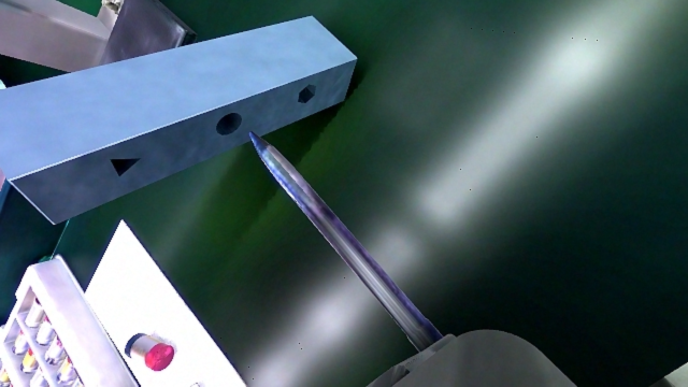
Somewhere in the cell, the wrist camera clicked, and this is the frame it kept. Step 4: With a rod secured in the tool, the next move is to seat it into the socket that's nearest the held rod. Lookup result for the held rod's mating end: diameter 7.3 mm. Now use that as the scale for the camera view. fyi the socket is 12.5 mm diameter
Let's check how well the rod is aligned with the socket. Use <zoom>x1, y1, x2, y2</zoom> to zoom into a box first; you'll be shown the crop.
<zoom>190, 80, 300, 190</zoom>
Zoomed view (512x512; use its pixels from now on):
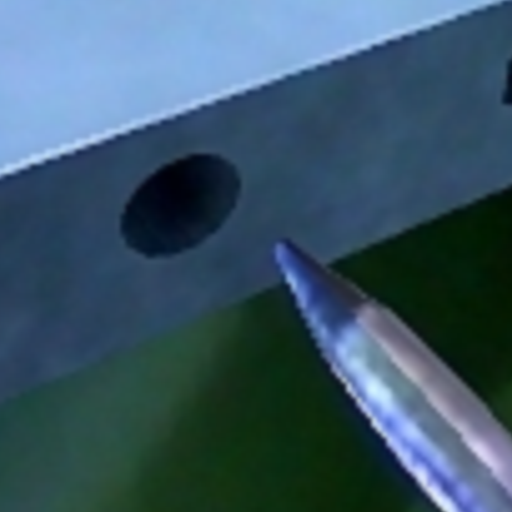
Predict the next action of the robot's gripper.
Move the rod 4.6 mm to the left. Then slide it straight in.
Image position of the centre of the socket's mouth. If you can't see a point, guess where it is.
(182, 206)
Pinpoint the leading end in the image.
(282, 247)
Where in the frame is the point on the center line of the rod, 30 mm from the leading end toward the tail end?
(476, 472)
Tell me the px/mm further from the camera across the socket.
6.9
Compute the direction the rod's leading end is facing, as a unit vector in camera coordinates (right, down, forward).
[-0.64, -0.71, 0.29]
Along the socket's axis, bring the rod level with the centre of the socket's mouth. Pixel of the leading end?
(228, 184)
